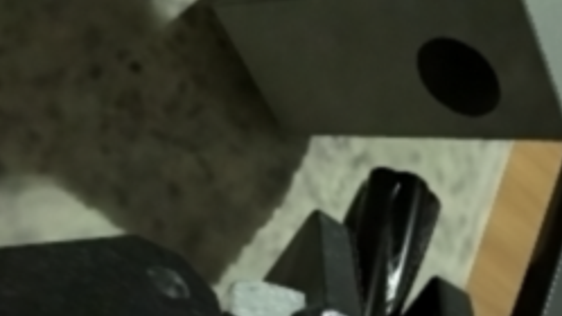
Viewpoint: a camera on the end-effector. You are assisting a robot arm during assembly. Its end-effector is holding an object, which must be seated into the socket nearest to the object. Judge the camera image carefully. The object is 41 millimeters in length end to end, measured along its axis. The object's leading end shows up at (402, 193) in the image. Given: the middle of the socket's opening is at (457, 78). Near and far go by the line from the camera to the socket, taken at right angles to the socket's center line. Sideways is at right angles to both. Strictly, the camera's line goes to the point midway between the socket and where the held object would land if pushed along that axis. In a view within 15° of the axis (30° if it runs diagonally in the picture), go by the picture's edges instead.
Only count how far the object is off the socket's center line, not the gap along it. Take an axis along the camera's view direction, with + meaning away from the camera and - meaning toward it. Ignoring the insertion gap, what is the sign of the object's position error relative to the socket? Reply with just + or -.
+
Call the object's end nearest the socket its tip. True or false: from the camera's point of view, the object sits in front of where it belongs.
False
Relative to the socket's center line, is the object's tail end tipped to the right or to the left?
right
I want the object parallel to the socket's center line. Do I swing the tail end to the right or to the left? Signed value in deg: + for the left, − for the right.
11
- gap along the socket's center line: 21 mm
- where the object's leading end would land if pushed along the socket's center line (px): (451, 123)
